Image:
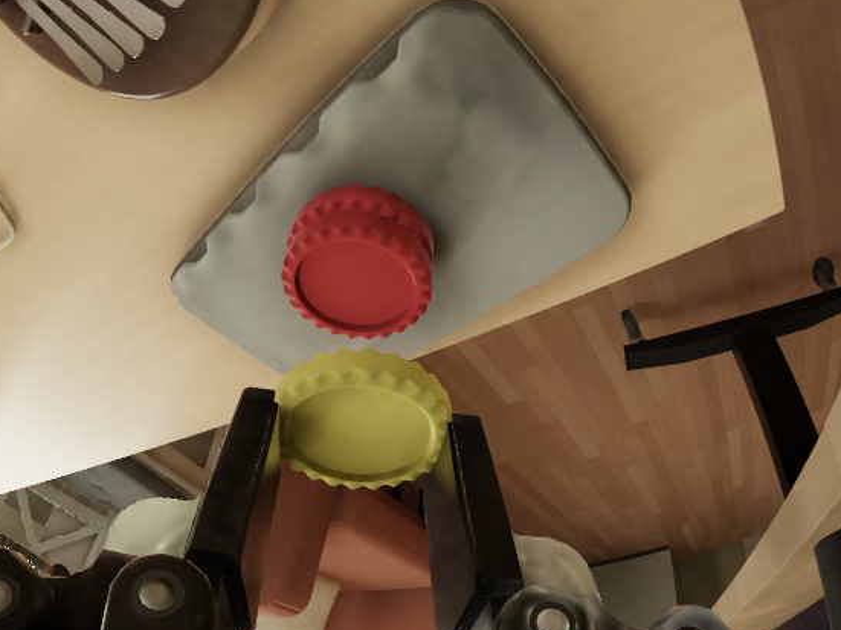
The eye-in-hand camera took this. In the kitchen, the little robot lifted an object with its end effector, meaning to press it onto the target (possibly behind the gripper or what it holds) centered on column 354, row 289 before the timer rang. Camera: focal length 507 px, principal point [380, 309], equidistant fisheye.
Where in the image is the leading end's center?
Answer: [361, 413]
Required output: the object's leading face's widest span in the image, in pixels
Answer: 179 px
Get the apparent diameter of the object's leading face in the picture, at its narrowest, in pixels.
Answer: 119 px
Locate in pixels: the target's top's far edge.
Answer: [347, 339]
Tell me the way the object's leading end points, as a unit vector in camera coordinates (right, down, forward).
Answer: [0.02, -0.60, 0.80]
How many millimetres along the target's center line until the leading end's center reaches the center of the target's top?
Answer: 27 mm
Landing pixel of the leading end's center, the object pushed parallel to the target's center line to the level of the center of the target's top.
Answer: [377, 305]
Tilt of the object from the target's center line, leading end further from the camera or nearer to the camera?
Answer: Further
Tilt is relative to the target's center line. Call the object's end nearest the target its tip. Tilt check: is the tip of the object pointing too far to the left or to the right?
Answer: left
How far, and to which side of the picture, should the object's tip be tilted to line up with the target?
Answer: 3° to the right
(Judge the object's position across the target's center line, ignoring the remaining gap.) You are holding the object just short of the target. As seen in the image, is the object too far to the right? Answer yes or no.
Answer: Yes
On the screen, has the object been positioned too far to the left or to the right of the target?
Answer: It has been positioned too far to the right.
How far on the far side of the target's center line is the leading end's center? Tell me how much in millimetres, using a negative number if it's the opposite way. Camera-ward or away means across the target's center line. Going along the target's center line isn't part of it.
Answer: 3
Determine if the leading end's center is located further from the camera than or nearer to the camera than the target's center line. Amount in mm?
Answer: Further, 3 mm
